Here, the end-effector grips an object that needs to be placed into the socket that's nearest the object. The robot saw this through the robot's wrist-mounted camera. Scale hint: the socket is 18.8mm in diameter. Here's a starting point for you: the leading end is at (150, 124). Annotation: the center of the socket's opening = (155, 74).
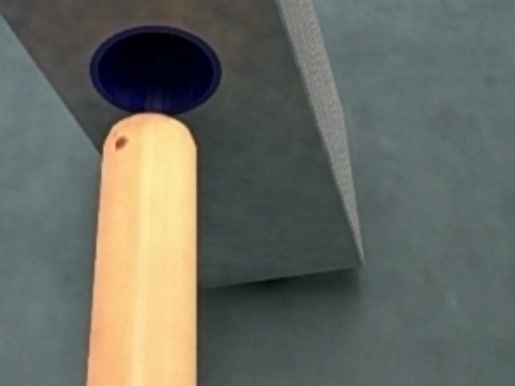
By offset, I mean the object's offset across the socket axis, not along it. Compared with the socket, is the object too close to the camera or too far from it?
Too far

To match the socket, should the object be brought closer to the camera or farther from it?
Closer

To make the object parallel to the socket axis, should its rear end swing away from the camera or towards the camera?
towards

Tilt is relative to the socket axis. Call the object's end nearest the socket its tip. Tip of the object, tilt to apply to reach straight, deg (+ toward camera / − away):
-5.4°

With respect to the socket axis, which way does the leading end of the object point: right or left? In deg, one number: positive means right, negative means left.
-0.3
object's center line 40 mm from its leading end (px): (142, 364)
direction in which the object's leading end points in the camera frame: [0.04, -0.87, 0.49]
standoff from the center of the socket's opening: 6 mm
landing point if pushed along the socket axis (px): (152, 95)
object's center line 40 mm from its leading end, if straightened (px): (141, 355)
